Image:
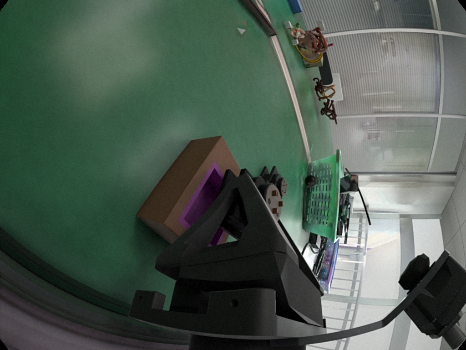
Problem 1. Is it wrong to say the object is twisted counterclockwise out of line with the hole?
No
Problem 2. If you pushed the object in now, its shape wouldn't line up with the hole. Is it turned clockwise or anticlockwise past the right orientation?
It's turned anticlockwise past it.
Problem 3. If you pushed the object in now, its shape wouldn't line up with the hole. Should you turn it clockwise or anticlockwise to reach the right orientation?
Turn it clockwise.
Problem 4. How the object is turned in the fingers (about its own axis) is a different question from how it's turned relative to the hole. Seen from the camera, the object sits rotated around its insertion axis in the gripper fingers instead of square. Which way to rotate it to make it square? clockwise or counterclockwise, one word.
clockwise
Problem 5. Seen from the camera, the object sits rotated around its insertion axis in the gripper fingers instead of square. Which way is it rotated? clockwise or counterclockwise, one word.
counterclockwise
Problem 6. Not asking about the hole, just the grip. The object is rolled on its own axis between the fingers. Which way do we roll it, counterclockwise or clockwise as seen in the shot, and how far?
Clockwise, 6°
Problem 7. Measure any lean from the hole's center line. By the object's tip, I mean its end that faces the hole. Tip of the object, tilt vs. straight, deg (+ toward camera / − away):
-3°
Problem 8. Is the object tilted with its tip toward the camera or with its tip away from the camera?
It's tilted 3° with its tip away from the camera.
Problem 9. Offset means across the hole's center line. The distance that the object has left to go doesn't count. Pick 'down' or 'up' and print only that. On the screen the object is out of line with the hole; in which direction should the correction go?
down
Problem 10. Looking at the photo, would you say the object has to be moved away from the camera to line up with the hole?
No
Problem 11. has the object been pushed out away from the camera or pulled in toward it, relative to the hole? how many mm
pushed out away from the camera, 11.1 mm
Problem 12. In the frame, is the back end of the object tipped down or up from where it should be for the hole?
up
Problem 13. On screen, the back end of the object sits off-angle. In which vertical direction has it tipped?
Up
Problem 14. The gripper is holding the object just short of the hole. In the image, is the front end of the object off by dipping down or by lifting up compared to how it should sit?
down
